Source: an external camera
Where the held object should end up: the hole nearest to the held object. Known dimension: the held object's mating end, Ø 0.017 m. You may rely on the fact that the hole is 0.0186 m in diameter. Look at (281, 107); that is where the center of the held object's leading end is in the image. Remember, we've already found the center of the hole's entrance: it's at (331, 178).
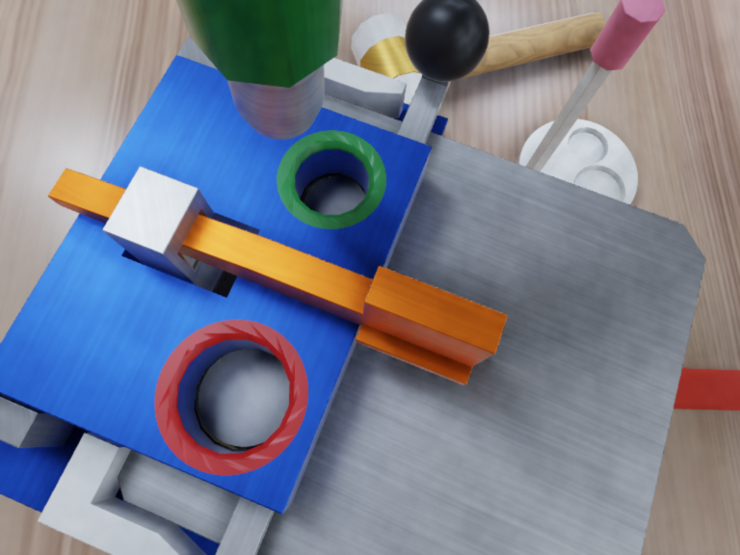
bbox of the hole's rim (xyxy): [291, 143, 371, 215]
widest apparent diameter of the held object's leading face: 77 px
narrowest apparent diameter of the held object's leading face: 68 px
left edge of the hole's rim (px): (291, 184)
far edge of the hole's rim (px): (325, 143)
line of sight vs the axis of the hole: 27.6°
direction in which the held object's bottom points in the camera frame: [-0.08, 0.24, 0.97]
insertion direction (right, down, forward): [-0.03, 0.29, 0.96]
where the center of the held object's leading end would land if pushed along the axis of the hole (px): (296, 173)
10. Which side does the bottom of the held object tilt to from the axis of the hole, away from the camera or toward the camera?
away
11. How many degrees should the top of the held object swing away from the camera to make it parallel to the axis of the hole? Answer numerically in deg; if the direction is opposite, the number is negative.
3.5
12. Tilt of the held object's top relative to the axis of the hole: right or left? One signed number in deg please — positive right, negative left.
2.6
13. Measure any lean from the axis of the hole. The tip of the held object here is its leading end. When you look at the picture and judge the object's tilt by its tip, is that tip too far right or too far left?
The tip is too far left.
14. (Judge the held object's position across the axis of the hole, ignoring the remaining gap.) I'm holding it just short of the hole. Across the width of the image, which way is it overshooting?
To the left.
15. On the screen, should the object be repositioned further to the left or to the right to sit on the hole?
It should be repositioned further to the right.
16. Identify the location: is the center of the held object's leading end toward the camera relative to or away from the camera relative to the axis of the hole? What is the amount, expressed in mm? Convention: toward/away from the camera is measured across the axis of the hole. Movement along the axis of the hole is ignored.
away, 2.7 mm
